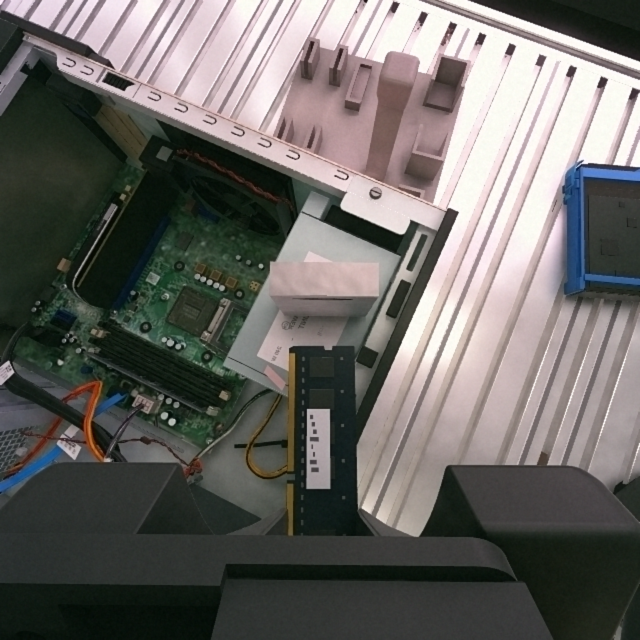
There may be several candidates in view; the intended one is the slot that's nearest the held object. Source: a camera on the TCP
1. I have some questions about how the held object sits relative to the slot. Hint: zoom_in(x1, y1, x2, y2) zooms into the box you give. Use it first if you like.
zoom_in(90, 200, 440, 550)
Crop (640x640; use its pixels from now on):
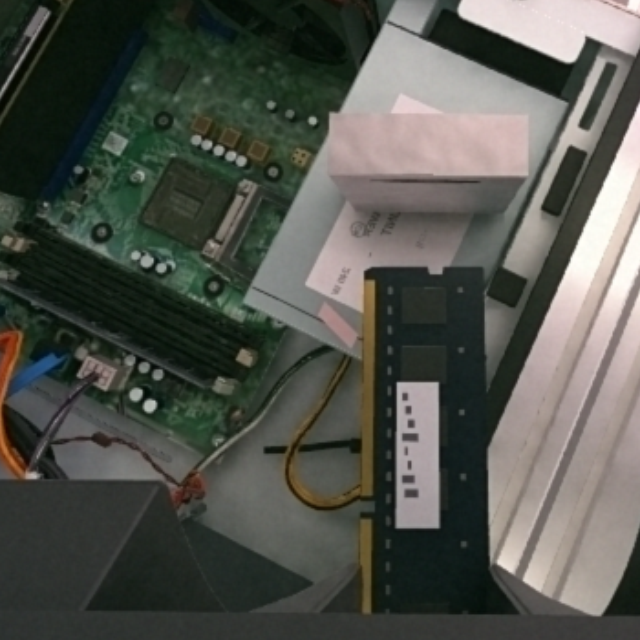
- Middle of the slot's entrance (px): (425, 181)
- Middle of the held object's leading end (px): (423, 266)
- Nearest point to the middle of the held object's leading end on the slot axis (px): (423, 271)
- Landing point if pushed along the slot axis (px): (425, 169)
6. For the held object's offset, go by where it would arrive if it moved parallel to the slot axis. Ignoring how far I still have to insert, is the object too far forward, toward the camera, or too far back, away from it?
It's too far forward.
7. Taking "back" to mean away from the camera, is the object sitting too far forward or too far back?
too far forward
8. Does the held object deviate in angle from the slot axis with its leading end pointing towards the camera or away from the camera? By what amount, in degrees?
Away, 3°
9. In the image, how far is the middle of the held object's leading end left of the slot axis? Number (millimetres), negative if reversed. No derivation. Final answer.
0
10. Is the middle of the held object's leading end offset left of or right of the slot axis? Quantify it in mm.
0 mm
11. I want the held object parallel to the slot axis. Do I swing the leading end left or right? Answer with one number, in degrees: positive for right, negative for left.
1
